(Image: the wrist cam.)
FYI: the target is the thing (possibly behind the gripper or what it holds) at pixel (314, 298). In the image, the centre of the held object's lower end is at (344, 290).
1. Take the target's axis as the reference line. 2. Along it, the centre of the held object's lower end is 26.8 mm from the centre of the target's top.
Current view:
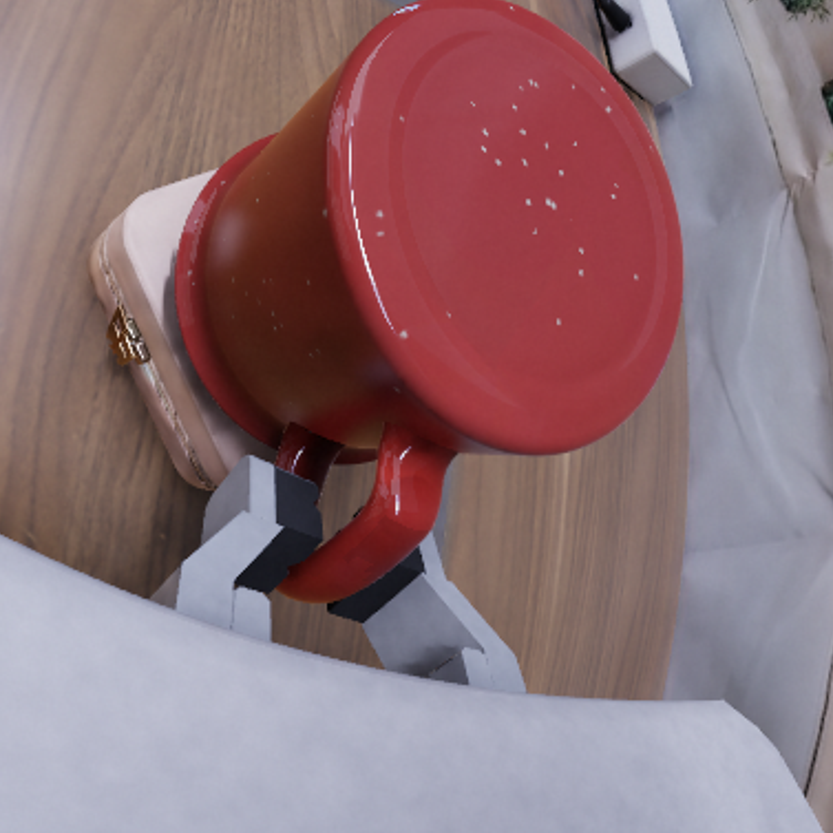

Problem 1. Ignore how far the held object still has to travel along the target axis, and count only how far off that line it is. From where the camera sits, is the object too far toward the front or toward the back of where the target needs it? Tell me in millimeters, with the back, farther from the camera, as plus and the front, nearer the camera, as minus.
-9.0 mm

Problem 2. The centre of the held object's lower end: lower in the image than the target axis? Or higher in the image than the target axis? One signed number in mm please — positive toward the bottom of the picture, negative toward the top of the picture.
0.5

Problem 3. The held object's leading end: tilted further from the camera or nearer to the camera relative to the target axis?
further

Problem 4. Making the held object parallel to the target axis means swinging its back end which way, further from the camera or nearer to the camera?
further

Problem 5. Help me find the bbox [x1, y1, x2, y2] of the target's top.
[133, 136, 453, 495]

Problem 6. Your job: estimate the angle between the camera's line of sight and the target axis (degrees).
35°

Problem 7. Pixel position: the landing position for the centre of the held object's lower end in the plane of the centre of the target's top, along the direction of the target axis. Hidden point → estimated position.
(292, 307)

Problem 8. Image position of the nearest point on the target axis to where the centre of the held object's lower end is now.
(367, 279)
